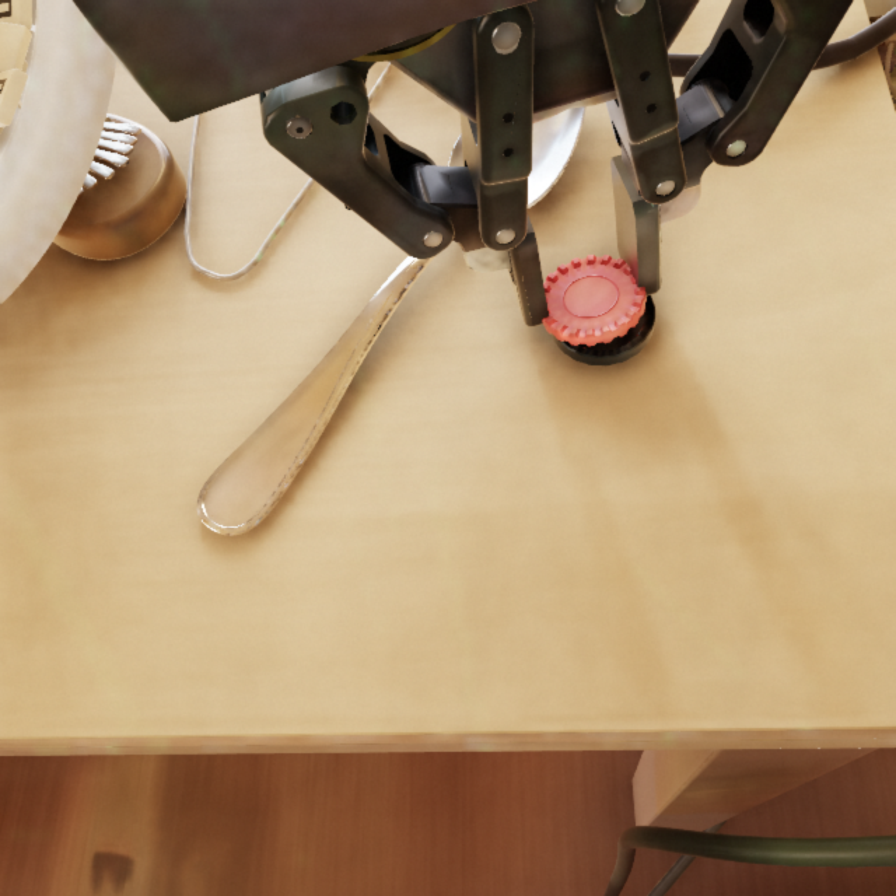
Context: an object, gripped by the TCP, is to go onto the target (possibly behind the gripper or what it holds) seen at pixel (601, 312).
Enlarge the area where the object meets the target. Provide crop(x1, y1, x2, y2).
crop(500, 200, 720, 420)
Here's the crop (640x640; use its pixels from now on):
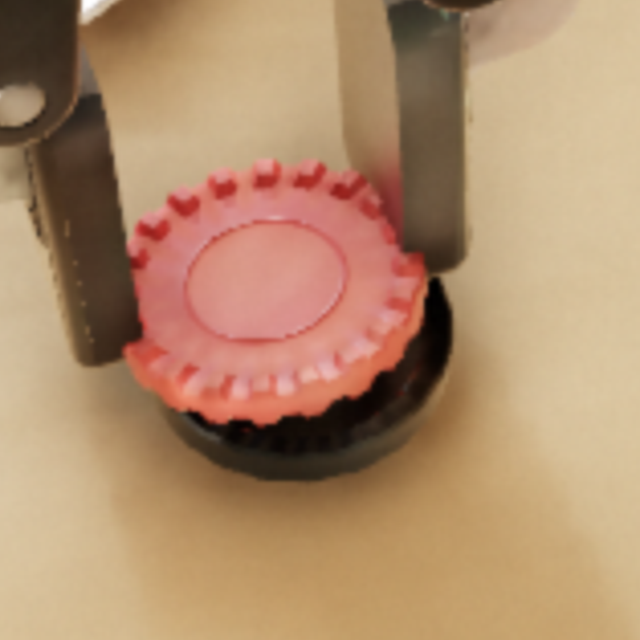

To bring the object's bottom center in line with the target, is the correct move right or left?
Right

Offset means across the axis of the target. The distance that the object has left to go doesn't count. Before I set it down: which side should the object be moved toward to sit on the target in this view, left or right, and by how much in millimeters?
Right, 3 millimeters

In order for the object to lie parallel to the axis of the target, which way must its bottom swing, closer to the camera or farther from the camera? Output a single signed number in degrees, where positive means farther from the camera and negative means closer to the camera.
7

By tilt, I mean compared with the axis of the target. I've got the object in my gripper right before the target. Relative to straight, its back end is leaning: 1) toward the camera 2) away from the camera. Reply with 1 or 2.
2

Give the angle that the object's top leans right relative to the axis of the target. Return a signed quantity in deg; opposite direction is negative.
-6

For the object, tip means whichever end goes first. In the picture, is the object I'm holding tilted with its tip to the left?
No
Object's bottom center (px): [268, 306]
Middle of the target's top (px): [297, 325]
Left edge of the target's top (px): [141, 327]
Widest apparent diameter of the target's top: 312 px
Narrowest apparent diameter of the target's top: 253 px
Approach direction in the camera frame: [0.14, 0.43, 0.89]
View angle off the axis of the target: 34°
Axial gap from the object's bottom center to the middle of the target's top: 3 mm
